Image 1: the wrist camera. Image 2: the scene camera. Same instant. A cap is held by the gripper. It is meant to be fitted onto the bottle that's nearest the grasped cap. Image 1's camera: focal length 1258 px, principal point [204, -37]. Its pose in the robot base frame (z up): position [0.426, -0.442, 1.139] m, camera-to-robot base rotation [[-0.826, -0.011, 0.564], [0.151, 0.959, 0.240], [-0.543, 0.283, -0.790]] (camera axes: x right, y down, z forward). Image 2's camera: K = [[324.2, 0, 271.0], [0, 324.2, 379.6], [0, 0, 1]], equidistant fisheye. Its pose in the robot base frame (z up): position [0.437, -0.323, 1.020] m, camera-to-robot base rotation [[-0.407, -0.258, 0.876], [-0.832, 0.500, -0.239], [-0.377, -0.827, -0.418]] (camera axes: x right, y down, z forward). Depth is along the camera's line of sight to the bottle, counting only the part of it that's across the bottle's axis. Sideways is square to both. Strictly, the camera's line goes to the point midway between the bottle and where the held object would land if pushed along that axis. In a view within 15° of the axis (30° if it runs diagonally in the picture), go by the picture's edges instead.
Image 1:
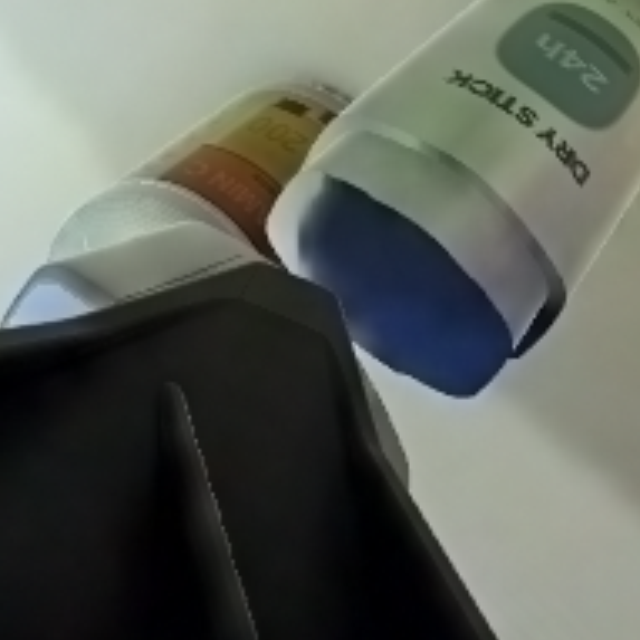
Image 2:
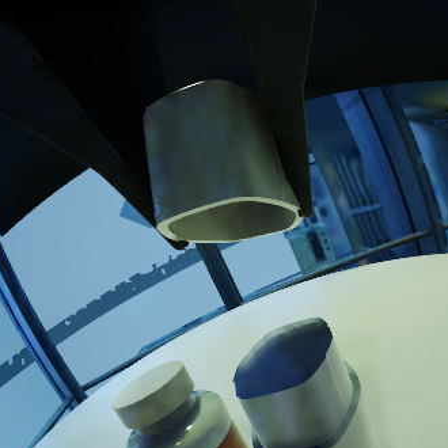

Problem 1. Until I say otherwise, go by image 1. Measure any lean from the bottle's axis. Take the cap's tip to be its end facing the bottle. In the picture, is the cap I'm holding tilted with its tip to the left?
No
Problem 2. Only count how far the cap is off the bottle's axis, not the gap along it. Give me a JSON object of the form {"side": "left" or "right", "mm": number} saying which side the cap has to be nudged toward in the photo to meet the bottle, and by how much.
{"side": "right", "mm": 3.2}
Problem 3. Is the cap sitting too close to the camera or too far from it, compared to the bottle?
Too close
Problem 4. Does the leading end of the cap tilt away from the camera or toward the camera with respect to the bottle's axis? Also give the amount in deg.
8° away
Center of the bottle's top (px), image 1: [383, 284]
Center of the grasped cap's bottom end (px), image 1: [259, 384]
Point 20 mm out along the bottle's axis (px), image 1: [319, 356]
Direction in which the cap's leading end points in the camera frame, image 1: [0.63, -0.02, 0.78]
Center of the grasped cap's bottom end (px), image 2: [238, 226]
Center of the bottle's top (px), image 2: [283, 350]
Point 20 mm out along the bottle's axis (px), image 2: [252, 275]
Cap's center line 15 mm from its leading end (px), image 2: [228, 169]
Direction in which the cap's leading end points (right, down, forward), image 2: [0.18, 0.95, 0.27]
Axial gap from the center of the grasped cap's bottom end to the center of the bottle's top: 32.0 mm
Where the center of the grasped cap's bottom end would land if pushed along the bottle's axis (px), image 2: [289, 344]
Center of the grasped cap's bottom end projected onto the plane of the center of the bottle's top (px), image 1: [369, 266]
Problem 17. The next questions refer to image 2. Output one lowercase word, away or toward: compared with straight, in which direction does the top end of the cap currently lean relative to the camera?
away
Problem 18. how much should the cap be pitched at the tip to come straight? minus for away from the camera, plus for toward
-10°
